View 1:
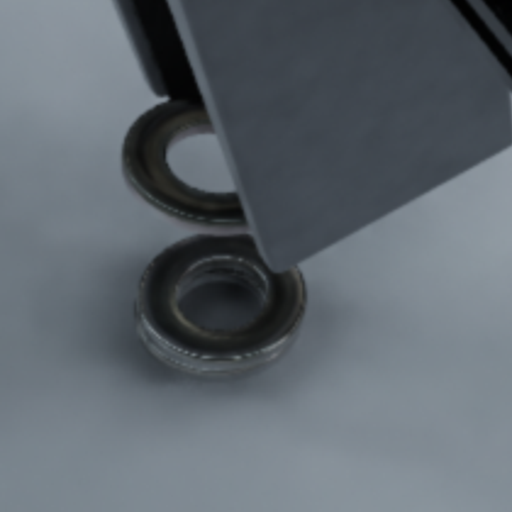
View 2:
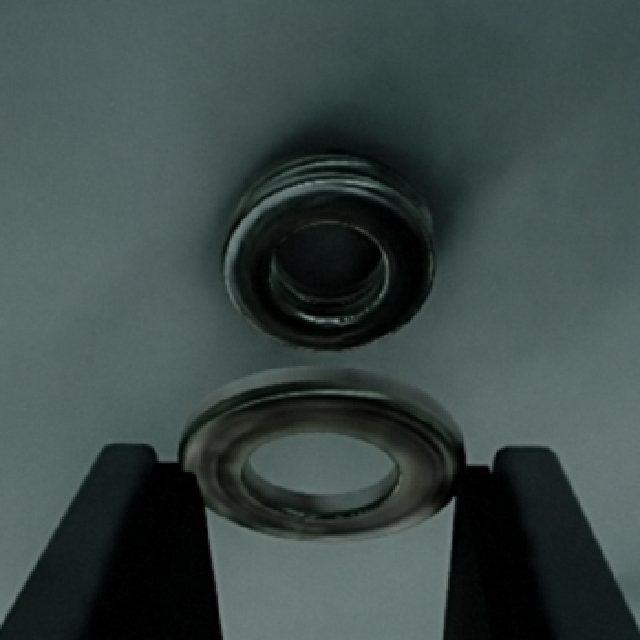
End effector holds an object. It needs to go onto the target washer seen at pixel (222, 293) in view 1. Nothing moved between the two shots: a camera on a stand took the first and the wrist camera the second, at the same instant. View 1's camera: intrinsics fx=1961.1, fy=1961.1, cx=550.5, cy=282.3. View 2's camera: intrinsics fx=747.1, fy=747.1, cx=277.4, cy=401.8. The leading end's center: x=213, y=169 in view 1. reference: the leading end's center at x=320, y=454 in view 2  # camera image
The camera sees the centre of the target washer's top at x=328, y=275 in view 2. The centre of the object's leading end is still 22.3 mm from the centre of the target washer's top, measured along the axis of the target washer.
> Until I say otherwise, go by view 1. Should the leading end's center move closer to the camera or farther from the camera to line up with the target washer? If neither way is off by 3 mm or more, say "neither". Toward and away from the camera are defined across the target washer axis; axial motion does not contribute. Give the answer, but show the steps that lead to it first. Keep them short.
View 1: leading end at x=213, y=169, target washer at x=222, y=293
View 2: leading end at x=320, y=454, target washer at x=328, y=275
Let g be the gap along the axis, d the offset away from view 1's camera, and s the offset to the right in view 1
s ≈ -0.4 mm
In view 1 it looks 13.4 mm out along the axis: 0.63 g + 0.78 d = 13.4
In view 2 it looks -0.5 mm across the axis (right is positive): 0.92 d - 0.4 s = -0.5
Solving: g = 22.2 mm, d = -0.7 mm
So: neither
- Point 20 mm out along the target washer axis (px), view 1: x=217, y=178
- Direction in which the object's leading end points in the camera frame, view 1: [-0.22, 0.65, 0.72]
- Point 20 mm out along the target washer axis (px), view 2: x=328, y=436
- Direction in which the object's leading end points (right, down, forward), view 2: [0.06, -0.79, 0.61]
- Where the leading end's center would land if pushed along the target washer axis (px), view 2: x=322, y=269
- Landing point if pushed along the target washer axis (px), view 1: x=219, y=298

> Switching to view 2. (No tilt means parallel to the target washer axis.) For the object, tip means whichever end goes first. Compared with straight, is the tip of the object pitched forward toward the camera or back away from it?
The tip is pitched forward toward the camera.

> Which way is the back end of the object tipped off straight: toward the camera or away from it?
The back end is tipped away from the camera.
